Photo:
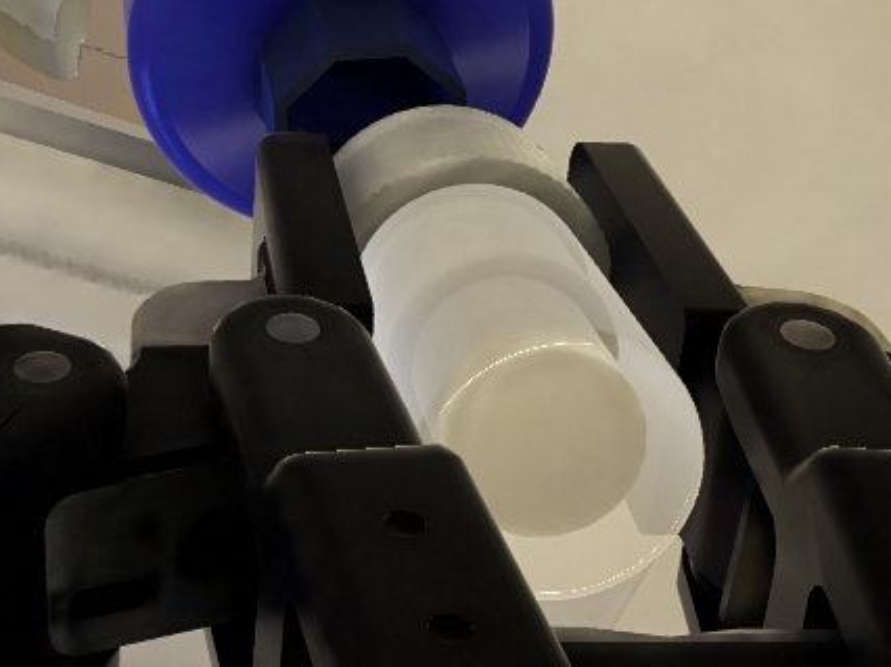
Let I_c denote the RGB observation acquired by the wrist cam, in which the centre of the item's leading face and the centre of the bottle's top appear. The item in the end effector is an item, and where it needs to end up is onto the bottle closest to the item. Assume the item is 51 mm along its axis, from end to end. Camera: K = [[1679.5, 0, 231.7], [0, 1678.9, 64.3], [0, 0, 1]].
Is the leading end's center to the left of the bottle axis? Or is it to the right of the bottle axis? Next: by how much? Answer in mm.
Right, 3.0 mm
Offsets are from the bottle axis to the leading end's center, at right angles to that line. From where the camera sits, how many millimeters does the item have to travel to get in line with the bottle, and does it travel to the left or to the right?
3.0 mm, to the left
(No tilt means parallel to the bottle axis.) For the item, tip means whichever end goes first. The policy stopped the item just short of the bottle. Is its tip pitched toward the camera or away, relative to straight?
Its tip is pitched away from the camera.
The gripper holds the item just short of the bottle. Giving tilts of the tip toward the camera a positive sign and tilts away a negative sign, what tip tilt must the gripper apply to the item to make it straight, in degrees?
+13°
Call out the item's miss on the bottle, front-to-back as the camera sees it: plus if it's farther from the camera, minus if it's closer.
+6.5 mm
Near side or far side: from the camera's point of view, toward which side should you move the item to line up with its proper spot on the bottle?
Near side
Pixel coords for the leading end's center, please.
(437, 236)
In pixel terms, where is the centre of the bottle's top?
(370, 133)
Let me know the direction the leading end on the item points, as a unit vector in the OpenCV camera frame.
[-0.06, -0.24, 0.97]
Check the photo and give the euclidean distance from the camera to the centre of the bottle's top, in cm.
18.0 cm
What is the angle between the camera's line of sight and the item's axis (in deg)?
22°
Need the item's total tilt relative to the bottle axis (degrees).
13°
